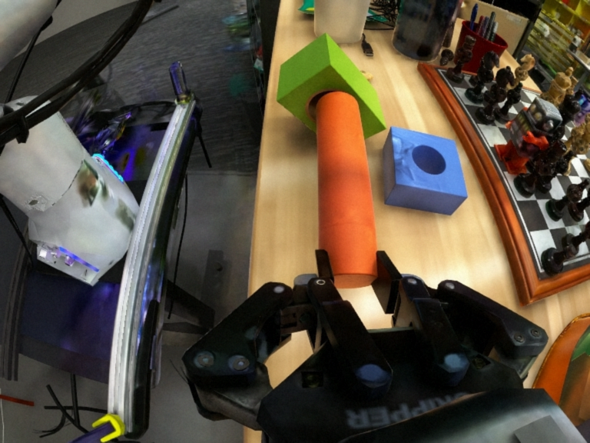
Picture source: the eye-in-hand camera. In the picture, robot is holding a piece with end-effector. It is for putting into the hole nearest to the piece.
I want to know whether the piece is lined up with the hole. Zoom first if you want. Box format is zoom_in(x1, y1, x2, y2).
zoom_in(260, 40, 490, 270)
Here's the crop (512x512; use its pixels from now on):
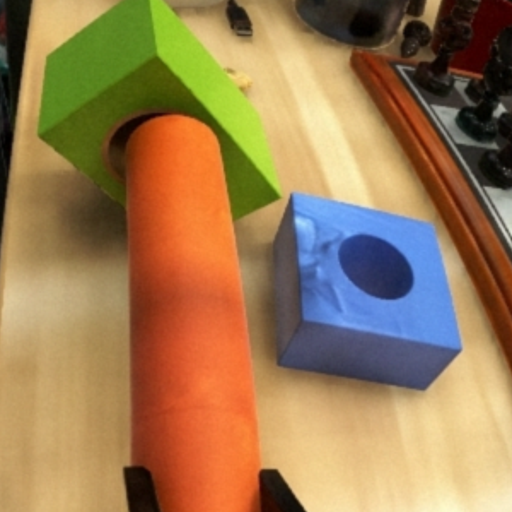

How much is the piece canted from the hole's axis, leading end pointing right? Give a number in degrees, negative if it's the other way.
1

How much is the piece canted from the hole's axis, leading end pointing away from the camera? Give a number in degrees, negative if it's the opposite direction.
-1

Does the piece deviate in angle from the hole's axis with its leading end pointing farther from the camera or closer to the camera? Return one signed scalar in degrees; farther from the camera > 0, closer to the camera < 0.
-1

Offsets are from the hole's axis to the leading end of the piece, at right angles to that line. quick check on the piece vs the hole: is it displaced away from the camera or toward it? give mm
toward the camera, 5.2 mm

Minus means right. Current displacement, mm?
-5.7 mm

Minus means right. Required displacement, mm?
5.7 mm

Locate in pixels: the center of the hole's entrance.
(158, 153)

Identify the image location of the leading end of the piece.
(172, 151)

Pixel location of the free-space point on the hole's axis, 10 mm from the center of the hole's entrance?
(159, 169)

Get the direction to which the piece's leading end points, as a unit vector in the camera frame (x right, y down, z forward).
[0.03, -0.90, 0.44]

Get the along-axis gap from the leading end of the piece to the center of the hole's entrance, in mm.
5.8

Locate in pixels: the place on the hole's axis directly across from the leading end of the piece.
(159, 162)

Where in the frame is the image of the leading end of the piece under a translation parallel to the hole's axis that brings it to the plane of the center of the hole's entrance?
(171, 142)

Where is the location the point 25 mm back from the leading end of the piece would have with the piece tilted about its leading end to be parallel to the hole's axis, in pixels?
(177, 194)

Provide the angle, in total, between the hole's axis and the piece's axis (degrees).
1
